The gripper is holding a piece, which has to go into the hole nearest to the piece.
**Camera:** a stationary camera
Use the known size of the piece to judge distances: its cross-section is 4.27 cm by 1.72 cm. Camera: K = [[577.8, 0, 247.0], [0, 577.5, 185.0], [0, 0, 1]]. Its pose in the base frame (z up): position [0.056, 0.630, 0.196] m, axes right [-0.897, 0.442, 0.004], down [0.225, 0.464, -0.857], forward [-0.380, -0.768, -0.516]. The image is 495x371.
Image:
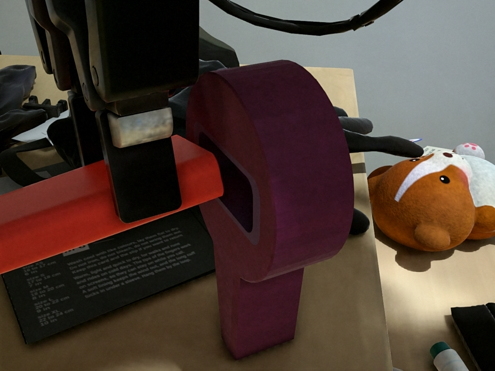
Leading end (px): [198, 163]
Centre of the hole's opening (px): [223, 179]
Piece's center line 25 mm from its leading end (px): [138, 183]
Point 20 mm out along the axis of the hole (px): [172, 191]
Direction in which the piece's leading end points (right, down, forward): [0.87, -0.32, 0.37]
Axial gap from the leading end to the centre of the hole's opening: 3.2 mm
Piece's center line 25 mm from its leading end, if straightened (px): [136, 177]
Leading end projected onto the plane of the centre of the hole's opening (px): [206, 161]
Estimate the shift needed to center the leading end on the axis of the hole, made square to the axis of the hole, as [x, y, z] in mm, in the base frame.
[0.0, 16.6, 0.7]
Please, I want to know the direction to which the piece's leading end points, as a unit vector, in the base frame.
[-1.00, -0.05, 0.09]
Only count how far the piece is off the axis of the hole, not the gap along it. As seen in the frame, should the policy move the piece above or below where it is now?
Below
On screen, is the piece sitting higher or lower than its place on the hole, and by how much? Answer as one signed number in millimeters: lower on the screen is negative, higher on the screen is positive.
+8.1 mm
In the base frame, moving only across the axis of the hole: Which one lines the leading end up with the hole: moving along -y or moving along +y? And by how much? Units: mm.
16.6 mm +y
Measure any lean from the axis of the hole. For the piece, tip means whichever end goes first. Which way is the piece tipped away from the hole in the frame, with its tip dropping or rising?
rising
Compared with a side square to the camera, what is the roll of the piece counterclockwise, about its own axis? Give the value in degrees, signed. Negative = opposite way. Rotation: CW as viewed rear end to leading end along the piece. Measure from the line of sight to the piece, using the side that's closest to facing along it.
-19
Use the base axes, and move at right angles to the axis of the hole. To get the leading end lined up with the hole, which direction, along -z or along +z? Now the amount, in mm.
0.7 mm +z
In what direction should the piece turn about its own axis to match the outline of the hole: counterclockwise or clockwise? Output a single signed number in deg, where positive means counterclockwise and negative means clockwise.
-13
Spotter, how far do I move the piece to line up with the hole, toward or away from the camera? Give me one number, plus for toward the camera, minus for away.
+14.5 mm
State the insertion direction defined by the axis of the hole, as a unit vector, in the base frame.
[-1.00, 0.00, 0.00]
